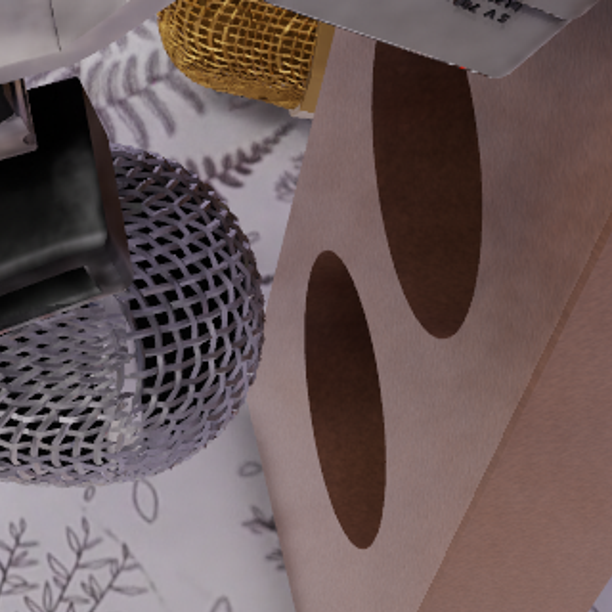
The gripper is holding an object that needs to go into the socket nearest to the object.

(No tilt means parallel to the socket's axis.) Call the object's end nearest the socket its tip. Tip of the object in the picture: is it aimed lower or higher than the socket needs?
higher
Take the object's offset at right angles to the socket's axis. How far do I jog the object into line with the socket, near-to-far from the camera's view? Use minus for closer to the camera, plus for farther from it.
-5.4 mm
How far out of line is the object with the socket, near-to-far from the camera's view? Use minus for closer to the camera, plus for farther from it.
+5.4 mm
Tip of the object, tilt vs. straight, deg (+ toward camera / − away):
4.0°
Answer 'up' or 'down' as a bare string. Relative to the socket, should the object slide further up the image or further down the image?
up
